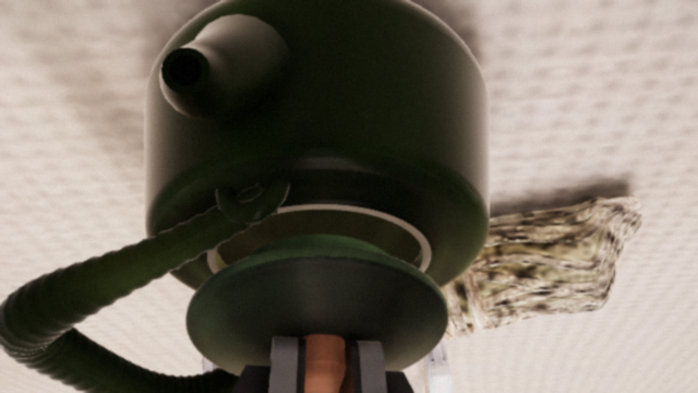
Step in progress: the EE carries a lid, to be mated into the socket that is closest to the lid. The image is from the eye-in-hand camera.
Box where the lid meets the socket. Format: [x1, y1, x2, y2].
[80, 3, 470, 393]
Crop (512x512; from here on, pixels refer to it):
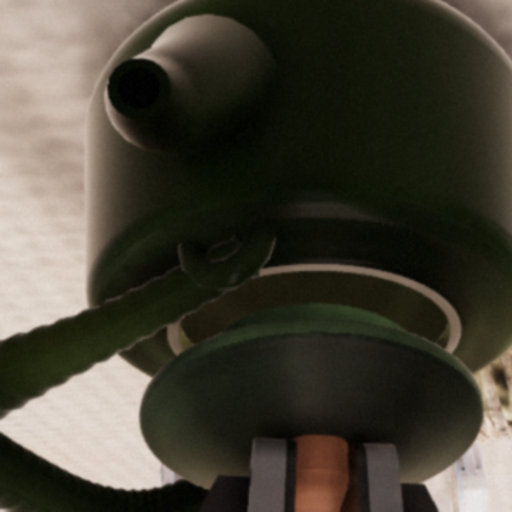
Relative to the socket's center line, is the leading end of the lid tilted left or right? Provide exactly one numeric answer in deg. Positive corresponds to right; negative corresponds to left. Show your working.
Leading end at (313, 370)
20 mm back along its center line: (314, 469)
If it were straight, that would be at (313, 476)
The difference has a component of 0.6 px right
At about 5.74 px/mm, that's 0.6 / 5.74 = 0.1 mm
Its tail end leans asin(0.1 / 20) = 0° that way
So: 0
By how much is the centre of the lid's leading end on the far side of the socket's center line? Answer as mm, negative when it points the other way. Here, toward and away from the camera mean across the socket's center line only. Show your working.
Leading end at (313, 370), socket at (315, 342)
Gap along the axis ≈ 5.6 mm
Pushed straight in, it lands at (313, 344)
Its miss has a component of 1.5 px away from the camera
Scale that way ≈ 2.3 px/mm
Offset = 1.5 / 2.3 = 0.7 mm
So: 0.7
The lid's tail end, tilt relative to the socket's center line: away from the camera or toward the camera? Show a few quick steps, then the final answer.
Leading end at (313, 370)
20 mm back along its center line: (314, 469)
If it were straight, that would be at (313, 476)
The difference has a component of 5.4 px toward the camera
At about 1.72 px/mm, that's 5.4 / 1.72 = 3.1 mm
Its tail end leans asin(3.1 / 20) = 9° that way, so its leading end points away from the camera
So: toward
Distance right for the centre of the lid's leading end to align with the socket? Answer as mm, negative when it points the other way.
0.5
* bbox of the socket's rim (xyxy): [178, 272, 450, 394]
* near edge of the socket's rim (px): (315, 271)
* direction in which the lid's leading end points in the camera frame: [-0.05, -0.74, 0.67]
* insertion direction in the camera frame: [-0.03, -0.83, 0.55]
